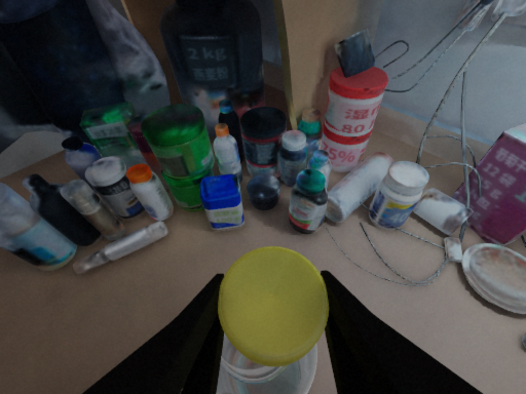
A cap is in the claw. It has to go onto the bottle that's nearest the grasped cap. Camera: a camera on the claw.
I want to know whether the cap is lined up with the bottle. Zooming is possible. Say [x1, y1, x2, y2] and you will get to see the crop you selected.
[150, 164, 380, 394]
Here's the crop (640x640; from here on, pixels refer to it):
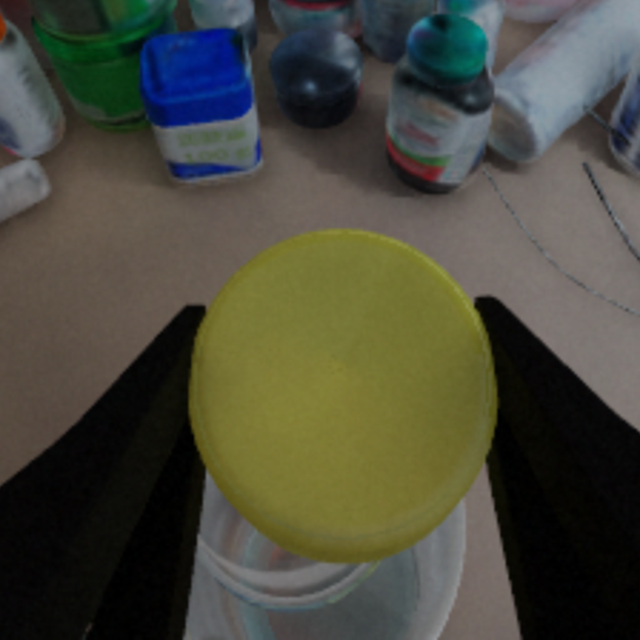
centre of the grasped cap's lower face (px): (342, 400)
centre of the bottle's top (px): (279, 433)
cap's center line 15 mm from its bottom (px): (341, 371)
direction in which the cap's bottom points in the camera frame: [0.04, 0.61, 0.79]
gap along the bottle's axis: 8 mm
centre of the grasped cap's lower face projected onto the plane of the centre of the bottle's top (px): (344, 415)
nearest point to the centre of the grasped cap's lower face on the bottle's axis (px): (273, 419)

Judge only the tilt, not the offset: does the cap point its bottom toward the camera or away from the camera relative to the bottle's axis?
away

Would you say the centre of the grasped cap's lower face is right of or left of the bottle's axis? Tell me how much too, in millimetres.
right, 11 mm
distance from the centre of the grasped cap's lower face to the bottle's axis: 11 mm
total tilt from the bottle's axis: 3°
